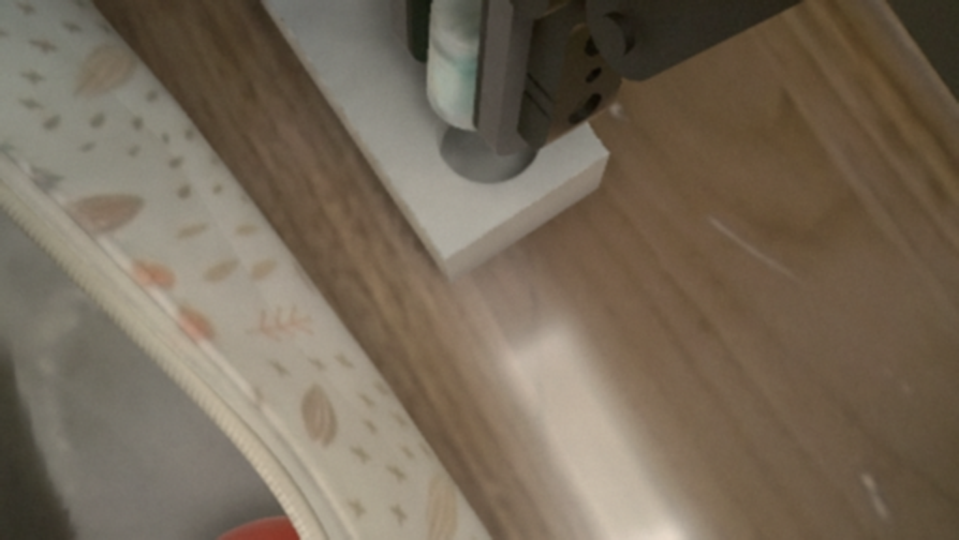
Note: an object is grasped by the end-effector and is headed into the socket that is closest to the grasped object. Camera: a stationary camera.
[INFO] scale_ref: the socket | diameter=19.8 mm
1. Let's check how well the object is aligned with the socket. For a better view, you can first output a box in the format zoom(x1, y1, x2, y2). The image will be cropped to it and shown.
zoom(350, 0, 590, 240)
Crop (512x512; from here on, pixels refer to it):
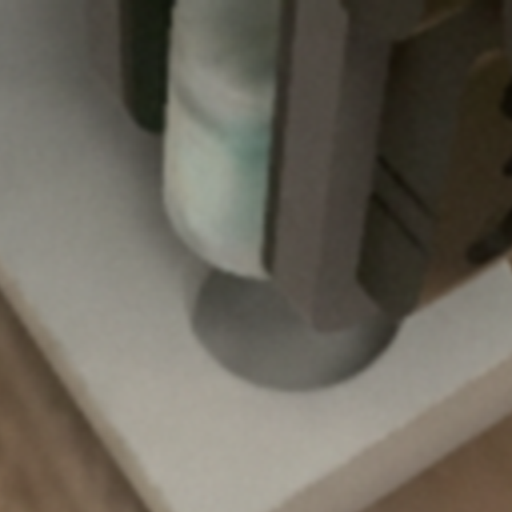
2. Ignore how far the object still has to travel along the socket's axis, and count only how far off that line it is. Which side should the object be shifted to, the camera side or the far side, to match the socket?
The camera side, 5 mm.
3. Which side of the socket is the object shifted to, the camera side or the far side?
The far side, 5 mm.
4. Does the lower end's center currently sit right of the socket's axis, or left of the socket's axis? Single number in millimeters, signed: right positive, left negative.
-1
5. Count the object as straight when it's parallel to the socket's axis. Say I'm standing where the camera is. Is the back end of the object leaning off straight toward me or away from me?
Away
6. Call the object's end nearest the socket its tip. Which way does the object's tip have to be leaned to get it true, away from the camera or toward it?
Away
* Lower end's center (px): (275, 189)
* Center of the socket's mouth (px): (295, 282)
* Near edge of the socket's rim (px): (301, 392)
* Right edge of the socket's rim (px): (410, 276)
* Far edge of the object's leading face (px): (269, 103)
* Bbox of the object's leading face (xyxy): [163, 103, 386, 279]
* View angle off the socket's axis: 20°
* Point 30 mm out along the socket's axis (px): (290, 135)
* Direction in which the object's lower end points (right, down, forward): [-0.02, 0.47, 0.88]
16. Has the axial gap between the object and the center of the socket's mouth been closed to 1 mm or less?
No
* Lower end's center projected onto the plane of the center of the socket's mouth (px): (277, 229)
